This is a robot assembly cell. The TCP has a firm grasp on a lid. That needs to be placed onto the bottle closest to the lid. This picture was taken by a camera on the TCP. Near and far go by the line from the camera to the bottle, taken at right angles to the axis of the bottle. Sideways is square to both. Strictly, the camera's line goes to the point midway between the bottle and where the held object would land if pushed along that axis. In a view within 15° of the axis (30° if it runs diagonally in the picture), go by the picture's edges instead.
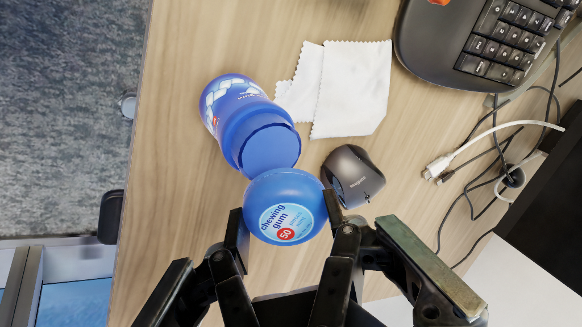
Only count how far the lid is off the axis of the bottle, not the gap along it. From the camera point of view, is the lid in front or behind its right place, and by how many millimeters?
Behind, 16.0 mm
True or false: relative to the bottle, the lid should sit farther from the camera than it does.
False
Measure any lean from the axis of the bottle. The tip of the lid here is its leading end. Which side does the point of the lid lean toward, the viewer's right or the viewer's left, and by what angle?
The viewer's right, 20.3°
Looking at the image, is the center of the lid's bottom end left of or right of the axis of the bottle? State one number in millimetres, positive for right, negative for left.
-11.0
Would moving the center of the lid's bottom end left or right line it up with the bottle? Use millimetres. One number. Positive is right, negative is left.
11.0
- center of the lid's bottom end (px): (285, 200)
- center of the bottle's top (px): (271, 154)
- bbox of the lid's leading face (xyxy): [243, 166, 326, 229]
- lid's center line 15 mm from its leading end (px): (286, 216)
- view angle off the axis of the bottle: 38.1°
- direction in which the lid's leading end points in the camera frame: [-0.05, -0.57, 0.82]
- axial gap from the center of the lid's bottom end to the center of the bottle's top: 26.8 mm
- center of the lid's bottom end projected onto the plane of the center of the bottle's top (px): (269, 178)
